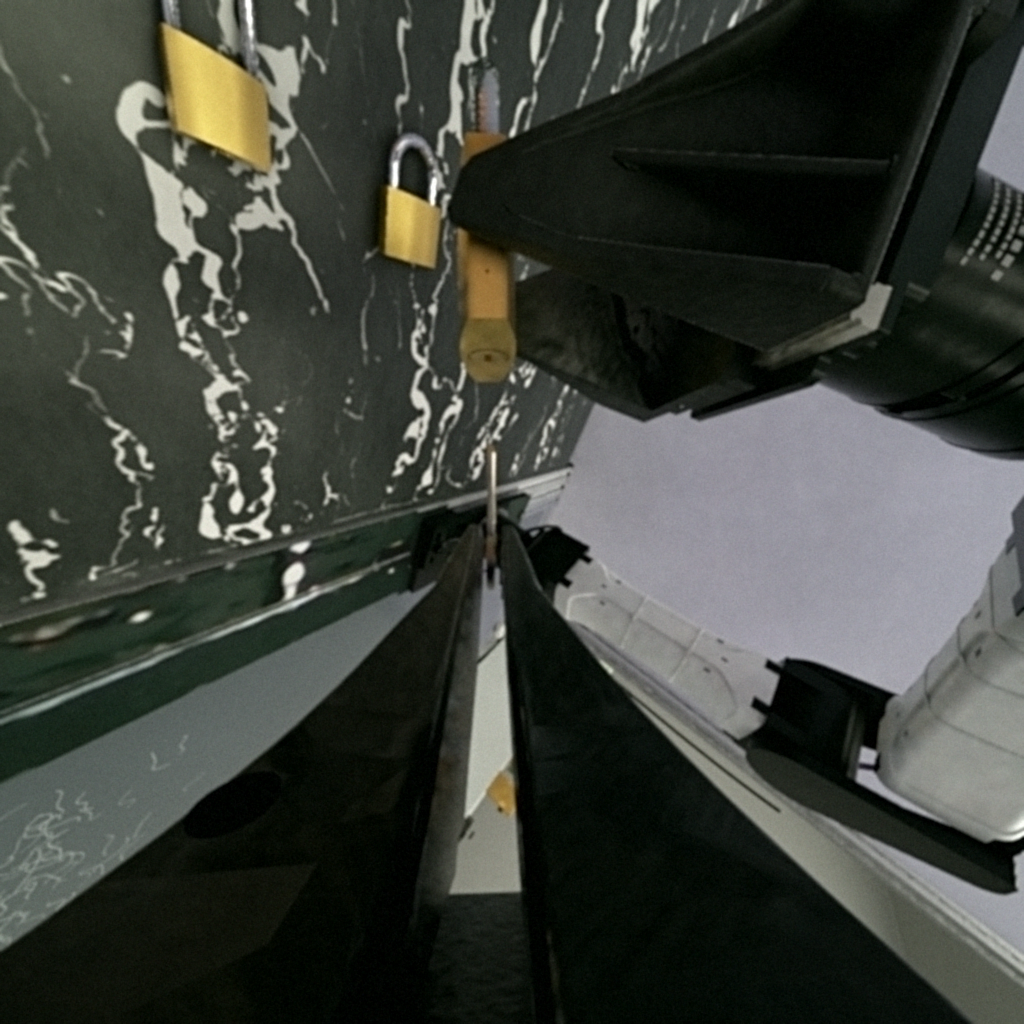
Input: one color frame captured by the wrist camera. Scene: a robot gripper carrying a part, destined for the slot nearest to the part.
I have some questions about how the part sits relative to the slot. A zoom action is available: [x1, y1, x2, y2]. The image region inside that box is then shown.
[360, 260, 640, 540]
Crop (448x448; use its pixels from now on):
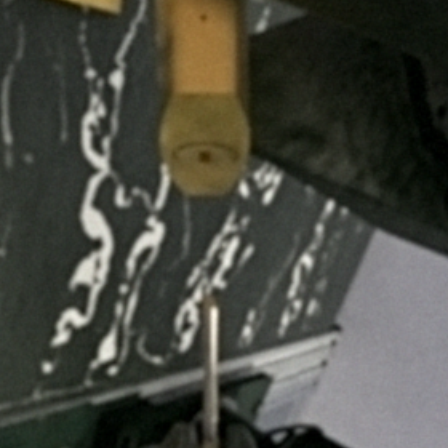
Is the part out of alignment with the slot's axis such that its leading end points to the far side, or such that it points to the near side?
Near side
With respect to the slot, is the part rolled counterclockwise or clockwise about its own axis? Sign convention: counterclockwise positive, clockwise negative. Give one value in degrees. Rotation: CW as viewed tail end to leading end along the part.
4
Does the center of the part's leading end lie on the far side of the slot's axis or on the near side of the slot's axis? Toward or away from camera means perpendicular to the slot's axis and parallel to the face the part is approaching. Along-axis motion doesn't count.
Near side
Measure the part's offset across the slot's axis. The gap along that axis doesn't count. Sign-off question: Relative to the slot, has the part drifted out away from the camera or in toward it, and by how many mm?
In toward the camera, 6.7 mm
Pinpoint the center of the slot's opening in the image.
(205, 157)
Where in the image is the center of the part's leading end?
(209, 297)
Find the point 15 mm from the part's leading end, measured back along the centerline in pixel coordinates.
(209, 382)
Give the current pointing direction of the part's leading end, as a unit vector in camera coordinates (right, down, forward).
[0.01, -0.99, -0.16]
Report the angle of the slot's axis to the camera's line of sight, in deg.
71
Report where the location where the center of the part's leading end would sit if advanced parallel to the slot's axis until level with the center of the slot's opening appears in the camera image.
(207, 143)
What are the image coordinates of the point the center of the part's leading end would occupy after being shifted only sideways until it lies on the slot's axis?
(206, 301)
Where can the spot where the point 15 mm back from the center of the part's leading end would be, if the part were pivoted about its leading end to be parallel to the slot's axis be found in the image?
(210, 383)
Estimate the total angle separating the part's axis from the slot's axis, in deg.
5
